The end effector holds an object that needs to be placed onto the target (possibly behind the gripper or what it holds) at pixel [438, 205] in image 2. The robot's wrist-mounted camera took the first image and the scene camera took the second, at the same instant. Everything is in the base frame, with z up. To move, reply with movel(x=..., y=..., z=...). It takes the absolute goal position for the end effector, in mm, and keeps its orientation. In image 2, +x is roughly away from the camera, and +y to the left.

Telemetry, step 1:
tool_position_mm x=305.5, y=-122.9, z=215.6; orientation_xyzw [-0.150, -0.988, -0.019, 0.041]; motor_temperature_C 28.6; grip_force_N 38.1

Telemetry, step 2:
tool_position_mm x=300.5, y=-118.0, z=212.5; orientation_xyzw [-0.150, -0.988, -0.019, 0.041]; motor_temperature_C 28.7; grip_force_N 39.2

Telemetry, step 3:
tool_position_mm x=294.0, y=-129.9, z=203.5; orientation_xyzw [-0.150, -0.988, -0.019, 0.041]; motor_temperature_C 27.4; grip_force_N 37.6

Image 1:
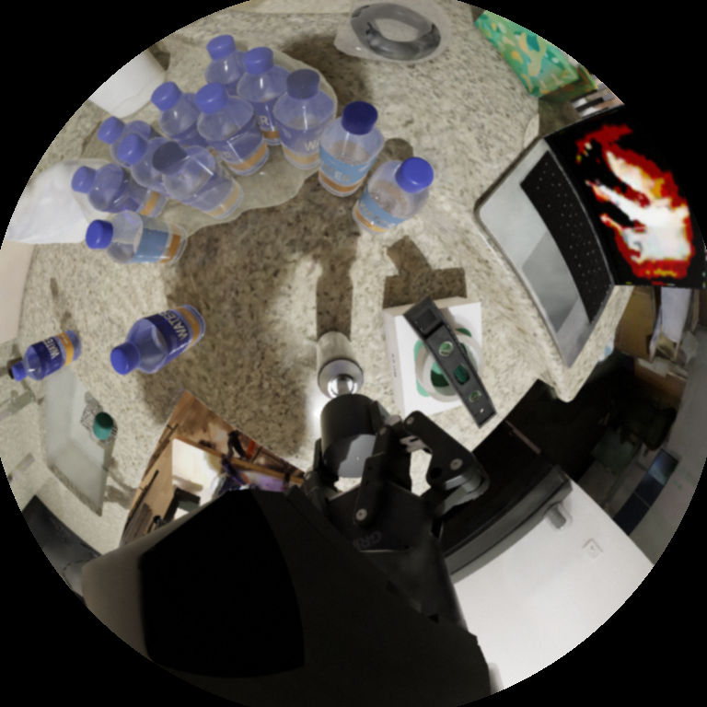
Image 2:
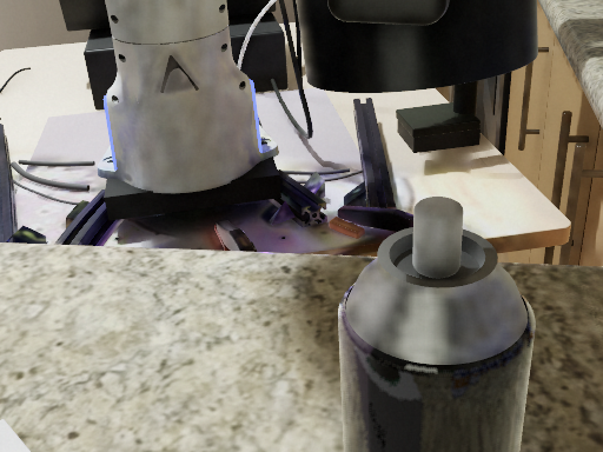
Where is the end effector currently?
x=294.0, y=-129.9, z=203.5
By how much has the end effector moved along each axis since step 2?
x=-6.5, y=-11.9, z=-9.0
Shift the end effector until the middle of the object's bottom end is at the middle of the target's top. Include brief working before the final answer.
Now at x=294.0, y=-129.9, z=203.5
Move by x=-4.8, y=-4.8, z=-33.6
x: 294.0 - 4.8 = 289.2
y: -129.9 - 4.8 = -134.7
z: 203.5 - 33.6 = 169.9
Final answer: movel(x=289.2, y=-134.7, z=169.9)
